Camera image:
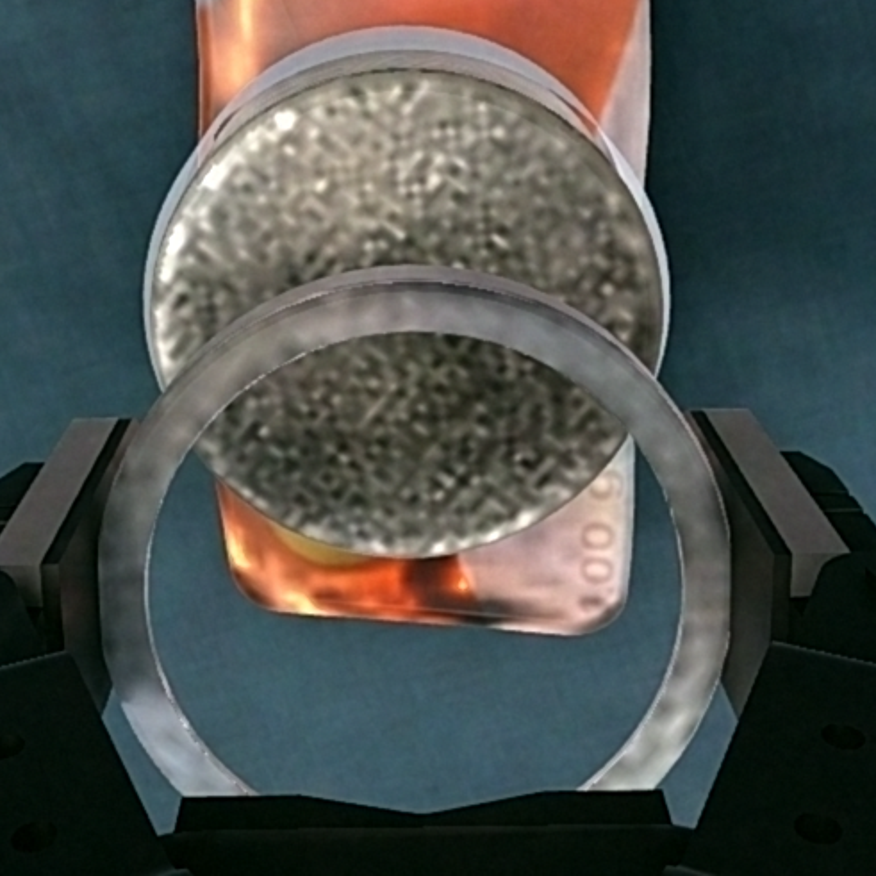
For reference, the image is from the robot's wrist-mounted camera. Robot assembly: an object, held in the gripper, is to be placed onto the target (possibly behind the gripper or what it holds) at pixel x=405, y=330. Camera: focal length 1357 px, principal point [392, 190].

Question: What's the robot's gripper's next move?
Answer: Swing the object's tail end 7° further from the camera, pivoting on its leading end. Move the object 20.9 mm nearer to the camera. Then slide it straight on.
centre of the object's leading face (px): [413, 563]
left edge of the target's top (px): [147, 334]
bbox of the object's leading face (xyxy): [110, 264, 716, 847]
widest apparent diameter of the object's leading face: 607 px
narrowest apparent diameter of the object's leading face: 580 px
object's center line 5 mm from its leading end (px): [414, 583]
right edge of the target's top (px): [665, 325]
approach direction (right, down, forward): [0.00, -0.24, 0.97]
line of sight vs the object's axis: 22°
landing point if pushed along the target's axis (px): [412, 507]
